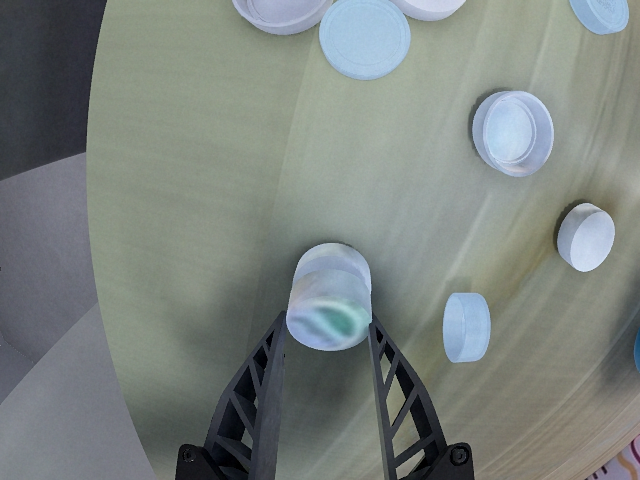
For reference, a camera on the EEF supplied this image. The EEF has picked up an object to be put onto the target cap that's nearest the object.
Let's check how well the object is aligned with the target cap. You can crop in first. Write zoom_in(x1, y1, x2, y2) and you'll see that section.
zoom_in(250, 200, 410, 360)
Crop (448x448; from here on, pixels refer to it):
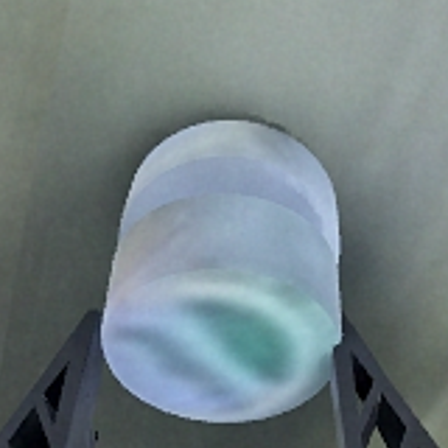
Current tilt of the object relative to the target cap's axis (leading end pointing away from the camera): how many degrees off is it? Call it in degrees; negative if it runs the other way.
-10
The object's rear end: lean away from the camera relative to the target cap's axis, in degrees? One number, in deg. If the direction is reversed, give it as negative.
10
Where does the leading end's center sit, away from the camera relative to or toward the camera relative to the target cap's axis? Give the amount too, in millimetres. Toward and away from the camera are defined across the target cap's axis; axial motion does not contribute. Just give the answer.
toward, 0.3 mm
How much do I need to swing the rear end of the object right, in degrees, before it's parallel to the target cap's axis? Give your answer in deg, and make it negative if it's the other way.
-2
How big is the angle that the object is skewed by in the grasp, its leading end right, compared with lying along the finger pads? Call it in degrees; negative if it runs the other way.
1
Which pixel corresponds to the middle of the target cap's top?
(227, 255)
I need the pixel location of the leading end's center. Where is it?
(224, 278)
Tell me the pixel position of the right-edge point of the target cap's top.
(338, 266)
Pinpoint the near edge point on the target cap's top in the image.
(238, 157)
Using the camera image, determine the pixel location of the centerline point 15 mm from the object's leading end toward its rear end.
(220, 356)
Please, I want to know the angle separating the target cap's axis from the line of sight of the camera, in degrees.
33°
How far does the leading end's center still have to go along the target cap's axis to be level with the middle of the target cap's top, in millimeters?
6.5 mm
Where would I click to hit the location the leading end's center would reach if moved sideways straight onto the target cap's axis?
(225, 280)
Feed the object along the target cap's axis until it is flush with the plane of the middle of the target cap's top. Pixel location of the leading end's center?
(227, 254)
